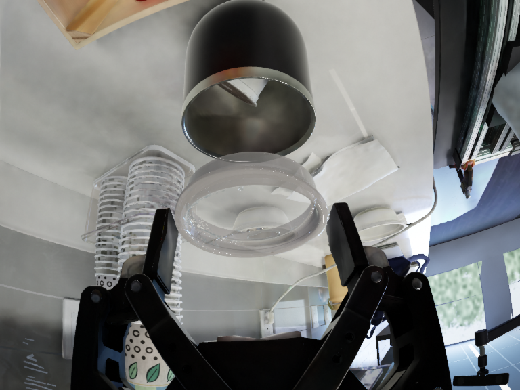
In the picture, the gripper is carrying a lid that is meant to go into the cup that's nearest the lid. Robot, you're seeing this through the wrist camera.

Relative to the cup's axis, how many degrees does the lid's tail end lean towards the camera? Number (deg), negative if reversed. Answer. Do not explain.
12

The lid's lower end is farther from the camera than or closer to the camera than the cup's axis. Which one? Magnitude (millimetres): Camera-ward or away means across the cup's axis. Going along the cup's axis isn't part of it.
farther, 11.8 mm
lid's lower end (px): [251, 199]
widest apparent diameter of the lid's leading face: 131 px
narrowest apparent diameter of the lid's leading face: 80 px
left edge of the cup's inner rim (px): [185, 131]
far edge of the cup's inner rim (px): [250, 162]
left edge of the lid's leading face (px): [186, 202]
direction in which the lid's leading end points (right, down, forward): [-0.06, -0.79, 0.61]
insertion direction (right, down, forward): [-0.05, -0.91, 0.42]
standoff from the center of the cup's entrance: 40.0 mm
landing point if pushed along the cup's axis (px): [249, 140]
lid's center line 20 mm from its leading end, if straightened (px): [253, 234]
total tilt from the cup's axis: 12°
